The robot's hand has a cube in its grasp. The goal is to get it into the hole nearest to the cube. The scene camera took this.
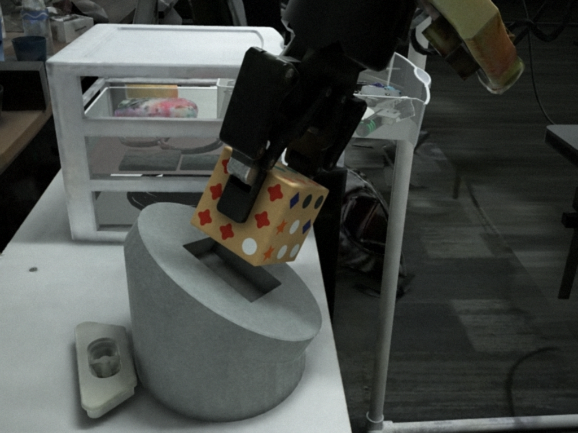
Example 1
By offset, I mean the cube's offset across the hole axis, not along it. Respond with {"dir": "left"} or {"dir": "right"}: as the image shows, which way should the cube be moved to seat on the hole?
{"dir": "right"}
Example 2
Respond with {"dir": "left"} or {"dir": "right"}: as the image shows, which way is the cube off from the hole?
{"dir": "left"}
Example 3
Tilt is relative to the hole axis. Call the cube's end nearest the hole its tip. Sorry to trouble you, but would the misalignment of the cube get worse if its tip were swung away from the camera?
No
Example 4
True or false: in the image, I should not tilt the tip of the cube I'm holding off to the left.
False
